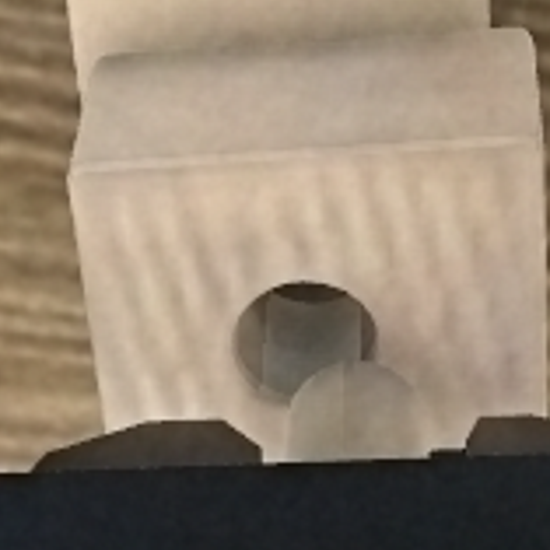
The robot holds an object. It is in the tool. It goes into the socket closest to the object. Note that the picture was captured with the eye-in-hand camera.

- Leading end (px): (356,423)
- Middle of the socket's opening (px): (306,347)
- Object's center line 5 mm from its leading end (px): (355,451)
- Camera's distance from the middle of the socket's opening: 16.2 cm
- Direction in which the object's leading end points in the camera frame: [0.05, -0.37, 0.93]
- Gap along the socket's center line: 3 mm
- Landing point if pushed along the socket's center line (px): (357,394)
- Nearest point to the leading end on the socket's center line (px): (304,376)

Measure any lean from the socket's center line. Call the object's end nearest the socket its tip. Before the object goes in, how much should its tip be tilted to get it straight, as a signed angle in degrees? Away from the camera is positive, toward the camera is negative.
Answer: -15°

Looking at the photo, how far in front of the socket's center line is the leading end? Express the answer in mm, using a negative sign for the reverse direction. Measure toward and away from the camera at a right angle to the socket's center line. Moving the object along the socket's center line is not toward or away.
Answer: -4

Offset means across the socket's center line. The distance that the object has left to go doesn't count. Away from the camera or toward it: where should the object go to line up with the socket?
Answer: Toward it

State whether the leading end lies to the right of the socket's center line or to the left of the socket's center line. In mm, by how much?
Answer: Right, 4 mm
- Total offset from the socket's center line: 5 mm
